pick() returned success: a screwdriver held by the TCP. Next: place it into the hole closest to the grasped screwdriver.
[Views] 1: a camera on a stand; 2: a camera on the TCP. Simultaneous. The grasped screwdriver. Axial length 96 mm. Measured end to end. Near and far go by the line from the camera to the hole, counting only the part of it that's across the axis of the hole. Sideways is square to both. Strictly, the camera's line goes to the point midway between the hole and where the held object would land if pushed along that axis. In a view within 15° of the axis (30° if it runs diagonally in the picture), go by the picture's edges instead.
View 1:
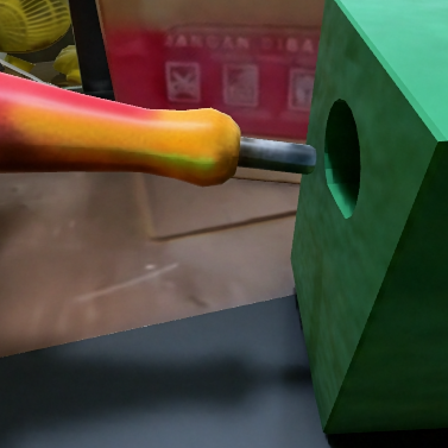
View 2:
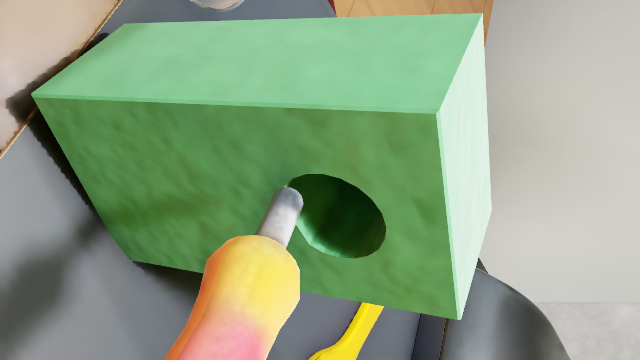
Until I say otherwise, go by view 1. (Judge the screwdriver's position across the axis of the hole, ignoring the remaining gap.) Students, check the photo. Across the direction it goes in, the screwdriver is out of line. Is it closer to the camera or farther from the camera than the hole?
Farther
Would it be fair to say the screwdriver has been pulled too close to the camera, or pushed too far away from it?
pushed
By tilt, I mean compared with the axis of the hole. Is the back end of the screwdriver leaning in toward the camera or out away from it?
toward
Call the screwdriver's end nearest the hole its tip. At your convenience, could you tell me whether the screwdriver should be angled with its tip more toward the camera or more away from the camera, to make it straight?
Toward
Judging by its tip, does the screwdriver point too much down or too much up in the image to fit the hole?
down
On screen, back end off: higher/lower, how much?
Higher, 8°
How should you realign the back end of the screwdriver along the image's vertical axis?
Tilt it down
